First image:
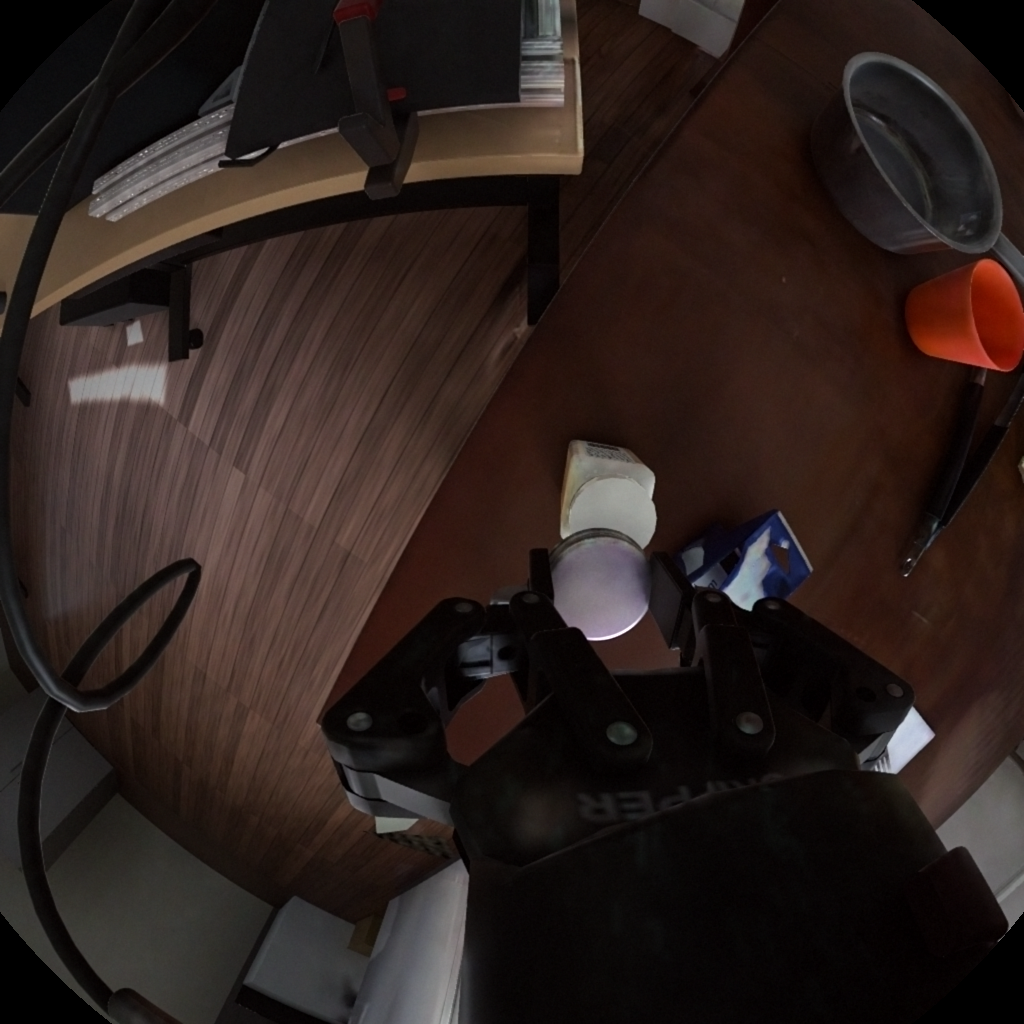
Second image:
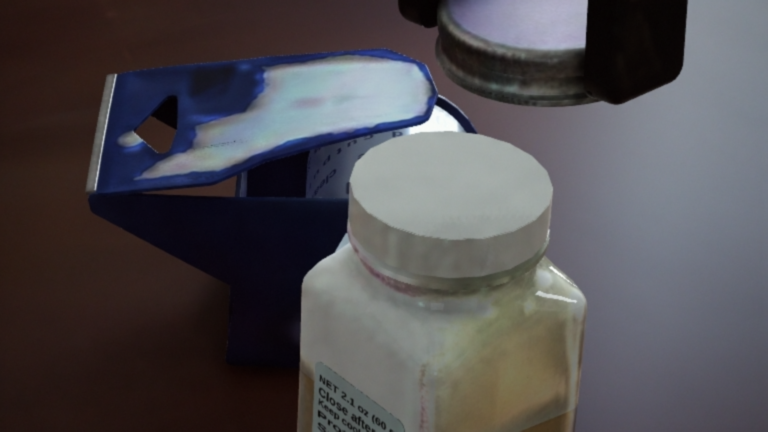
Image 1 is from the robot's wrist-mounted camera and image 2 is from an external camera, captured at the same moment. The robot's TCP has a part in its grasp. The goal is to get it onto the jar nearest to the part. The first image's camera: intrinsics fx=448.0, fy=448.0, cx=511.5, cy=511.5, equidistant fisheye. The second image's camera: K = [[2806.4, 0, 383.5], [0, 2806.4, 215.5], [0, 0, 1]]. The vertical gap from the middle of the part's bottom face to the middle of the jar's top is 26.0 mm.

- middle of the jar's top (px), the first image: (613, 521)
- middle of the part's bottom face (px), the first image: (595, 581)
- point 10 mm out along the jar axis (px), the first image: (616, 528)
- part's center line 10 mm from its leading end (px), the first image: (599, 591)
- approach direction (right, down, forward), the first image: [0.10, -0.27, 0.96]
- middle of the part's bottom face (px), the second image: (553, 50)
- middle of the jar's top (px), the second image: (451, 183)
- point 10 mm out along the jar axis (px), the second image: (454, 138)
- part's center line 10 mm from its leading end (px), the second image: (552, 3)
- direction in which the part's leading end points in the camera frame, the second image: [0.05, 0.85, 0.52]
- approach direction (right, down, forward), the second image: [-0.04, 0.84, 0.55]
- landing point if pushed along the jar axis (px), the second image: (543, 168)
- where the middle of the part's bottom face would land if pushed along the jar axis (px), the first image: (591, 557)
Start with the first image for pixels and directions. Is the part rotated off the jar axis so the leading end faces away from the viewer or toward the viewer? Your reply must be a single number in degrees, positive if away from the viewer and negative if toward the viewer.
+1
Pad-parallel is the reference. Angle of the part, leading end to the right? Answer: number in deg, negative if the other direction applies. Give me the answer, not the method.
0
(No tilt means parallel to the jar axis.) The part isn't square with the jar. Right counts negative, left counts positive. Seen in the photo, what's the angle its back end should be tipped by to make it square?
6°
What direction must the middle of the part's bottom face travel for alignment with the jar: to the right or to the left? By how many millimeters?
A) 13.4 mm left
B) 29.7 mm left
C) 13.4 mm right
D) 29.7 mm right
C
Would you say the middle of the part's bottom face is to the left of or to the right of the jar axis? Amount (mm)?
left, 13.4 mm
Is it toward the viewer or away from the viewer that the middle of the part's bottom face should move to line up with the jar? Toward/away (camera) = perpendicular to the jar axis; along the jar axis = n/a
toward
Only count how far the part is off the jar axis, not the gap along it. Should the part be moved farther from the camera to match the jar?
No
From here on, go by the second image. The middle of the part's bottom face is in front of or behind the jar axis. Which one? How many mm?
behind, 8.0 mm
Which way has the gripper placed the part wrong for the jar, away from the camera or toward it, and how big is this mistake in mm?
Away from the camera, 8.0 mm.
